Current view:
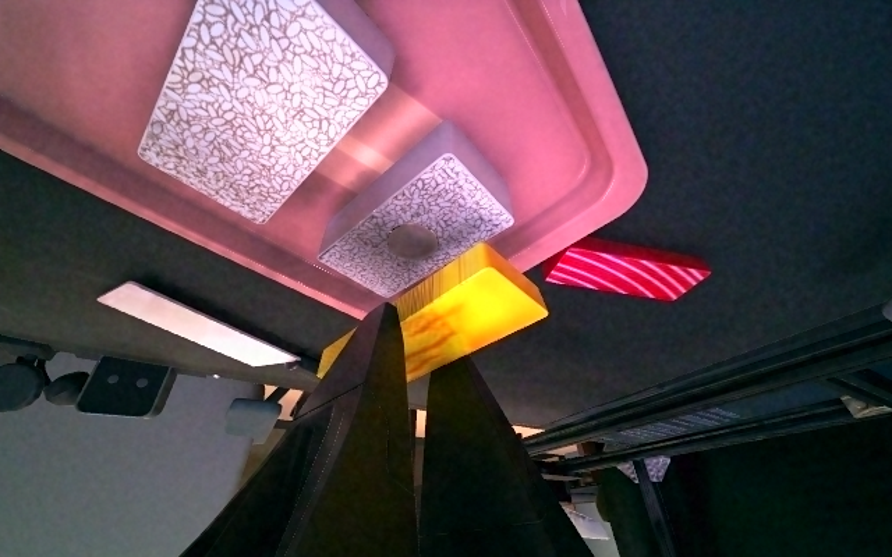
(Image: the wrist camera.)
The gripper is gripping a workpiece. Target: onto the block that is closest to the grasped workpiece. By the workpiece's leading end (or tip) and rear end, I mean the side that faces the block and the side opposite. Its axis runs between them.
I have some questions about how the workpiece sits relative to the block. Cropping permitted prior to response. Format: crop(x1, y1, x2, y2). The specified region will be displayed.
crop(220, 110, 610, 500)
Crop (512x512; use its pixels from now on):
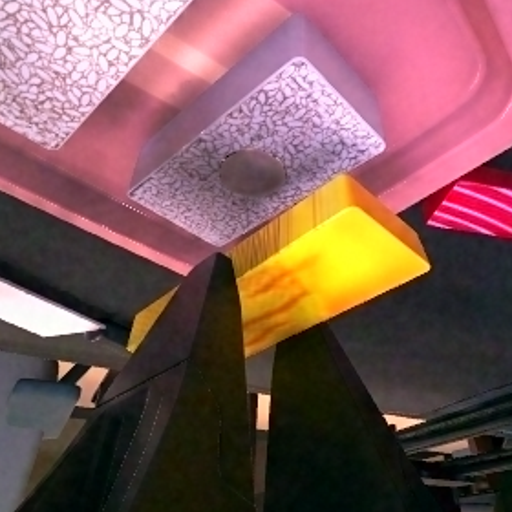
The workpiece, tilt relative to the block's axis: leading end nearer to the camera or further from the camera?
further
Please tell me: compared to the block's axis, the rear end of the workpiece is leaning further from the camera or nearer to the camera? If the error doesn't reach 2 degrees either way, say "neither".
nearer
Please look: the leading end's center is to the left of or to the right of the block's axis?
right
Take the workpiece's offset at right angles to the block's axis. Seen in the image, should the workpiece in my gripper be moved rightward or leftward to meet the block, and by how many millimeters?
Leftward, 5 mm
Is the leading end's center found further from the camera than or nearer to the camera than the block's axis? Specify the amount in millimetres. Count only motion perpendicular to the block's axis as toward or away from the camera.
further, 6 mm
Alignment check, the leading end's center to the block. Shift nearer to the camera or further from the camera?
nearer
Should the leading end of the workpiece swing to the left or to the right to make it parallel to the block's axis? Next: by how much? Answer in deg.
left, 1 degree
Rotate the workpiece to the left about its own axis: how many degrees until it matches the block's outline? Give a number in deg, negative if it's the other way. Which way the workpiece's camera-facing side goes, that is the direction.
-3
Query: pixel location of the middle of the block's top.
(249, 175)
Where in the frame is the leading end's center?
(260, 278)
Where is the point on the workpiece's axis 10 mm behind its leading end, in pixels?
(257, 314)
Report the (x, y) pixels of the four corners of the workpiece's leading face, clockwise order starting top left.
(133, 314), (344, 168), (419, 232), (208, 346)
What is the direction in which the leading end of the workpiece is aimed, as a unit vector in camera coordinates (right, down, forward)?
[0.00, -0.73, 0.68]
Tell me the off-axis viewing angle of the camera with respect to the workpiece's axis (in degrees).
55 degrees
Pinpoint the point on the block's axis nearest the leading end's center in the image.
(241, 265)
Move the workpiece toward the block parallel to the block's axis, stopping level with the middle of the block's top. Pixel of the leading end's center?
(265, 189)
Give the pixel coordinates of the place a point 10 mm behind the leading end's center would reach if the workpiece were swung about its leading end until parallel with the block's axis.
(258, 315)
